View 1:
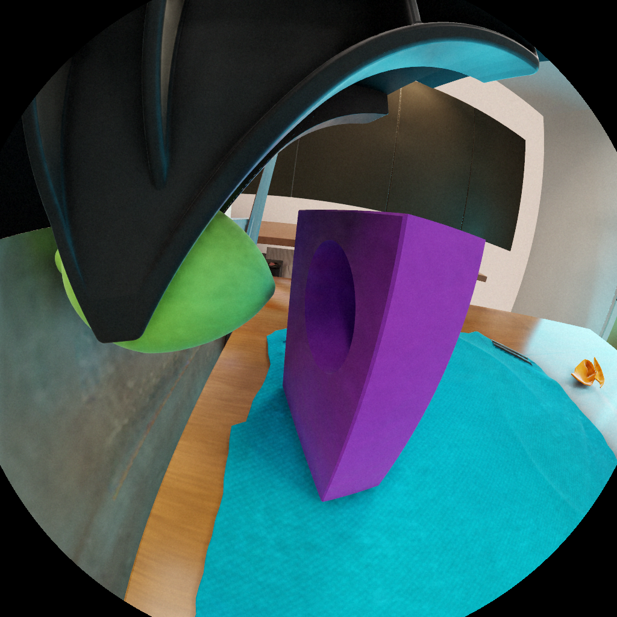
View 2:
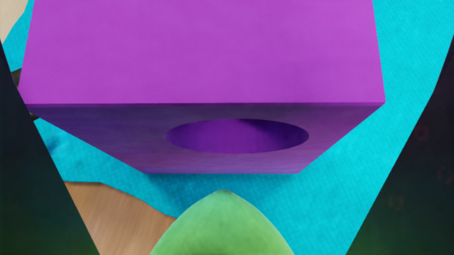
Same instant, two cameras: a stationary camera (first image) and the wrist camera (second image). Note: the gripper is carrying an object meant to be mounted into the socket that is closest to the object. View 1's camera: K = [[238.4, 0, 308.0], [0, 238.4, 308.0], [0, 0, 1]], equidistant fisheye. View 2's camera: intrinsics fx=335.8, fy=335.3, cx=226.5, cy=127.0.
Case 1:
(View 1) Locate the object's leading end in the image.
(275, 289)
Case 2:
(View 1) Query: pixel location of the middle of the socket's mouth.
(323, 306)
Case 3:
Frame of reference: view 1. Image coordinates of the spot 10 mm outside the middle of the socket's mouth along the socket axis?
(292, 306)
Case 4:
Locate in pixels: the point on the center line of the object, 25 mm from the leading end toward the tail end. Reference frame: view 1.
(193, 276)
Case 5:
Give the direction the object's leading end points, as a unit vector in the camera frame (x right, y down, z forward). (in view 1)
[0.92, 0.14, 0.36]
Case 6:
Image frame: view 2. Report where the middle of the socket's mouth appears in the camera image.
(236, 139)
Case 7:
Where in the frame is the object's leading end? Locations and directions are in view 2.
(223, 189)
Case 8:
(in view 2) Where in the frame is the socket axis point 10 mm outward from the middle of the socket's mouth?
(236, 173)
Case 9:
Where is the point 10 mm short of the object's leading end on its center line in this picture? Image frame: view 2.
(222, 227)
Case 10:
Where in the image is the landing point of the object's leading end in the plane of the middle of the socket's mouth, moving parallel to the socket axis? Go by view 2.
(223, 136)
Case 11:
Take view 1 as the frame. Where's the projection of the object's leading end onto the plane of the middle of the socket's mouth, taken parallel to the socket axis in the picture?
(321, 290)
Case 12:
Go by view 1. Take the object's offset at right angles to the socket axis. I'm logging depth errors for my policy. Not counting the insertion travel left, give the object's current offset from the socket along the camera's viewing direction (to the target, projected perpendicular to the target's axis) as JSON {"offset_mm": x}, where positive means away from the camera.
{"offset_mm": 2.1}
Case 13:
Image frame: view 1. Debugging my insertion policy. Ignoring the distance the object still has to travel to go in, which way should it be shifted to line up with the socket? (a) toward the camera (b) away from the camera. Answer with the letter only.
a
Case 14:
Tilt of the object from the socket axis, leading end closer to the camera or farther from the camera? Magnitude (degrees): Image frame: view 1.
4 degrees farther
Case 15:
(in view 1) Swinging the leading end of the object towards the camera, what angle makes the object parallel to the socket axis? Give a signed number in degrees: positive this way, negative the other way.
4
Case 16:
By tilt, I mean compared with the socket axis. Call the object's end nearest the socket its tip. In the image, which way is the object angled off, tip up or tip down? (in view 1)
Tip down
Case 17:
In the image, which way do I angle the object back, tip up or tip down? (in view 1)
Tip up
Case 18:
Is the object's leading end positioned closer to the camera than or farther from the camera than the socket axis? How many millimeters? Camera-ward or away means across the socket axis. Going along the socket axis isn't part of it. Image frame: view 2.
4.1 mm closer
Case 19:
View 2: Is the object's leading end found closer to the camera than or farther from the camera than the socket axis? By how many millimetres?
4.1 mm closer
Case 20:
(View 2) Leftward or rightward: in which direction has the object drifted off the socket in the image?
Leftward
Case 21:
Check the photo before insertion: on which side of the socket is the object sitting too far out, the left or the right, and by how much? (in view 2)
The left, 3.8 mm
